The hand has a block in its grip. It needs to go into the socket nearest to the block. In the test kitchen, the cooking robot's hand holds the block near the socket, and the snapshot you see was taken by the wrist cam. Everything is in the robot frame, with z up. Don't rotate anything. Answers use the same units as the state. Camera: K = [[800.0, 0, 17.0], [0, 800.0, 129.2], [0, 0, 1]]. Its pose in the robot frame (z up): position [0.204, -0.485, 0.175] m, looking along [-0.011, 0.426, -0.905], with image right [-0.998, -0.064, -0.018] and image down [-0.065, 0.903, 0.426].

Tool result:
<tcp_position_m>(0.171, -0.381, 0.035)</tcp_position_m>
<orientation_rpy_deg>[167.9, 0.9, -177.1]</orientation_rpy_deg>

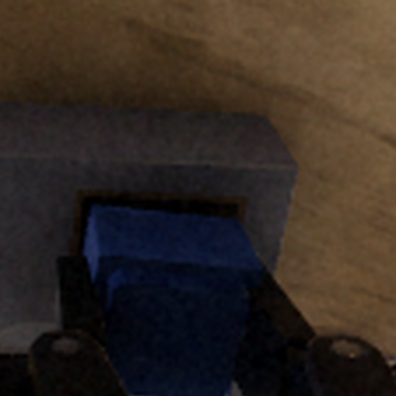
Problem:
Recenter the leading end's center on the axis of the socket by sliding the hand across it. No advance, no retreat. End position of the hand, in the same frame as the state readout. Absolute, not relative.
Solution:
(0.171, -0.381, 0.035)
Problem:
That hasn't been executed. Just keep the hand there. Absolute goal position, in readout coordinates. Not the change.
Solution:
(0.171, -0.381, 0.035)
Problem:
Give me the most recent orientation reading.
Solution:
[167.9, 0.9, -177.1]
